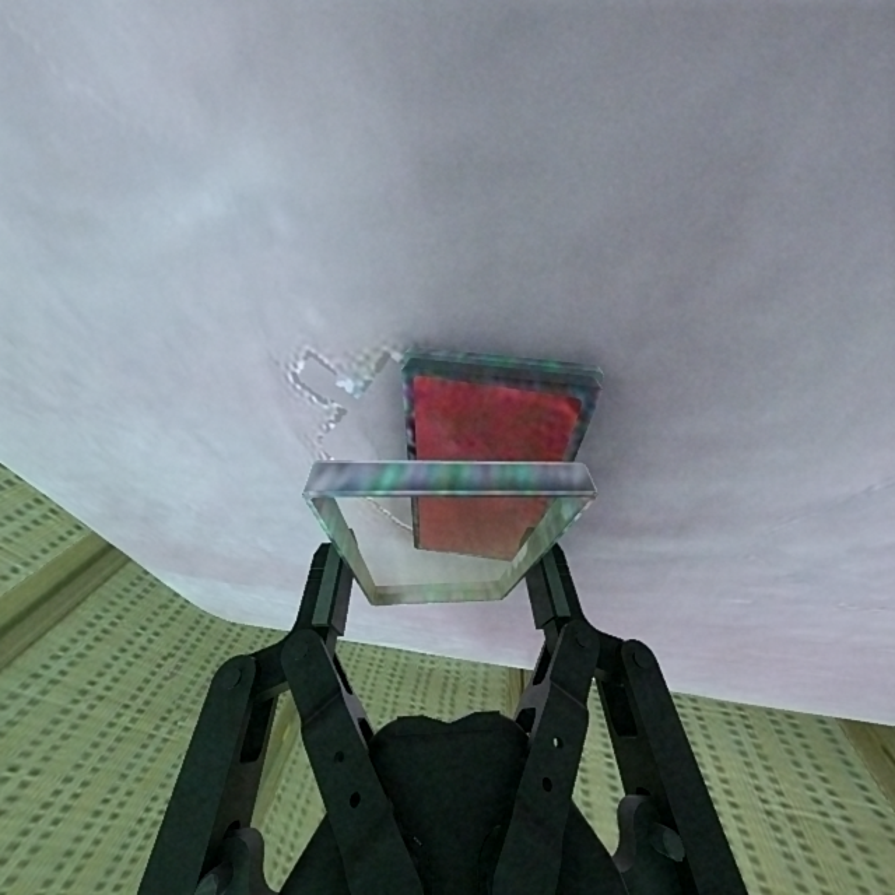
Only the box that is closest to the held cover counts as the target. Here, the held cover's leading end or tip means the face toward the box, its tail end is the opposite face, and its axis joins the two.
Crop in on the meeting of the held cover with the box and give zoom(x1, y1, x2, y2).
zoom(220, 220, 690, 690)
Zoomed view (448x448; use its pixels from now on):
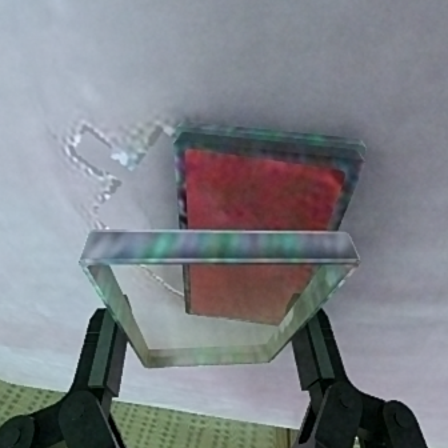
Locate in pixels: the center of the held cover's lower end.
[213, 311]
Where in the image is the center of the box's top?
[249, 259]
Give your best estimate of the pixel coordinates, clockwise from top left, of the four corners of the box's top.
[171, 139], [368, 159], [298, 334], [184, 313]
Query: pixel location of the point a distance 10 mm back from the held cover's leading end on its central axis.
[213, 333]
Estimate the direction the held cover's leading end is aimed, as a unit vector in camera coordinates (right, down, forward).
[-0.04, -0.77, 0.64]
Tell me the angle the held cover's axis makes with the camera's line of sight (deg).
69
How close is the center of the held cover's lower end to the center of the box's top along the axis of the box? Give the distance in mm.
28 mm
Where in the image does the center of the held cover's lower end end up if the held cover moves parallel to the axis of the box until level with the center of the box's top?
[222, 268]
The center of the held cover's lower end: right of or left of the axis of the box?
left
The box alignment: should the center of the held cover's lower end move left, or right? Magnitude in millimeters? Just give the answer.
13 mm right
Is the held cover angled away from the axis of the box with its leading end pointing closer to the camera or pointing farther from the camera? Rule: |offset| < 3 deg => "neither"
closer
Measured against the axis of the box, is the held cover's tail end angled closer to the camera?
no
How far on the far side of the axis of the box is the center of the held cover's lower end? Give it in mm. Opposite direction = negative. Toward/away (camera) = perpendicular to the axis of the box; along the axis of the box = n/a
11
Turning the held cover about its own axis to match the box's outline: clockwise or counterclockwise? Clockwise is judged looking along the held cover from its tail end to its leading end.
counterclockwise
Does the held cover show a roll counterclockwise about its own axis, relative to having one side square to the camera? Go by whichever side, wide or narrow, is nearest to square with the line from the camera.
no
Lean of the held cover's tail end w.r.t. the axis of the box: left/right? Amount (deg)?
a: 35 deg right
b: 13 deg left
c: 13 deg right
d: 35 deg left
c
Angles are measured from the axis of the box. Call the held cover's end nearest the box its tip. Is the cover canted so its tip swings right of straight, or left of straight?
Left
